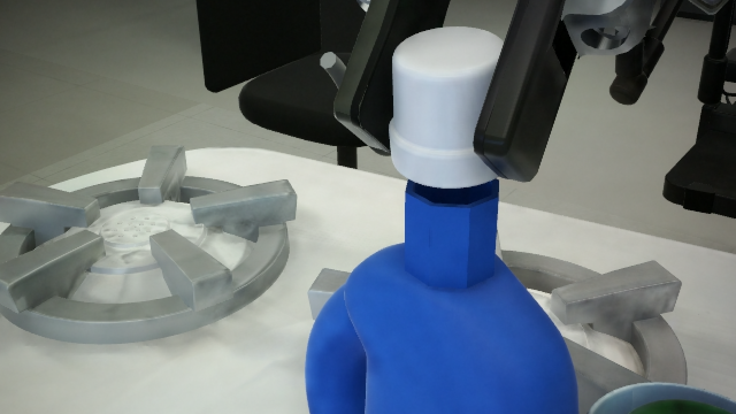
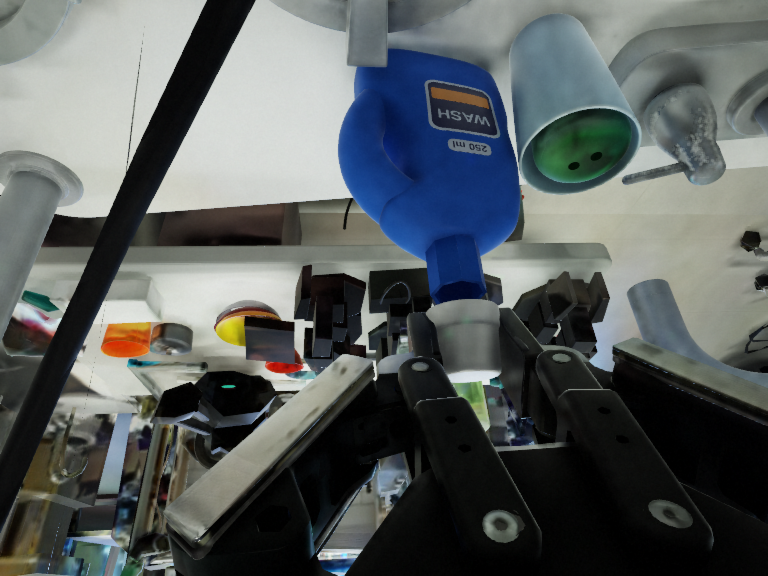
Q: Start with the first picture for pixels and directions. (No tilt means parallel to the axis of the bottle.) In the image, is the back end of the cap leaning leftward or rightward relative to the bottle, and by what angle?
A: Leftward, 4°

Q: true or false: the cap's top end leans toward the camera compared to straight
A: true

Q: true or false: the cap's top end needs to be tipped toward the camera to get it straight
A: false

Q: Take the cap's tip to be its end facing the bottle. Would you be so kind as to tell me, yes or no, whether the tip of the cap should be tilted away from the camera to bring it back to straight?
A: No
